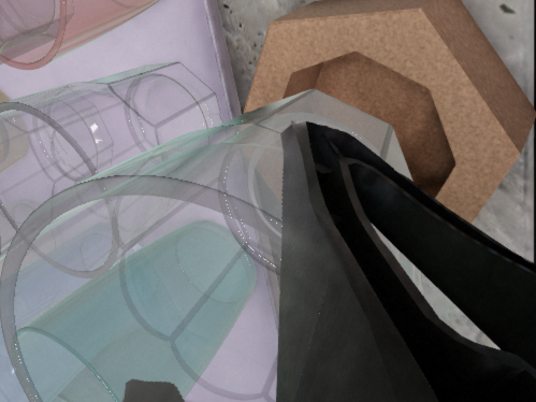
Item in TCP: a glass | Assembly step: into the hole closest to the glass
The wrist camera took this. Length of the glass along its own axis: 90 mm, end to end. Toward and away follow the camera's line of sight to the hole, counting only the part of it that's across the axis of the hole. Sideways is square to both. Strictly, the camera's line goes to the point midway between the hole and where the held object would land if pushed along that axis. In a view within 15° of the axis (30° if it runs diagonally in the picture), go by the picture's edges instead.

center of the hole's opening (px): (355, 146)
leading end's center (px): (314, 188)
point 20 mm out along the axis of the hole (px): (333, 169)
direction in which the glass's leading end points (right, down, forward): [0.35, -0.35, 0.87]
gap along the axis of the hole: 38.7 mm
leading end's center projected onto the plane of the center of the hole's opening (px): (360, 140)
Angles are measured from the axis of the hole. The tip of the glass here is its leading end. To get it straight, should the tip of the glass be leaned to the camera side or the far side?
Lean it 12° to the camera side.
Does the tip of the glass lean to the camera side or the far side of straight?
It leans to the far side, by 12°.
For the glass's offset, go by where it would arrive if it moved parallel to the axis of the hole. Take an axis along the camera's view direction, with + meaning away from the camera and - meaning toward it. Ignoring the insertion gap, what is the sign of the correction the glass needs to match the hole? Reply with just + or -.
+
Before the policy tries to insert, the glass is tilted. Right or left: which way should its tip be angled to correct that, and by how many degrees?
Right, 5 degrees
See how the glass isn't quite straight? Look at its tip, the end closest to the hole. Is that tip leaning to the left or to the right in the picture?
Left
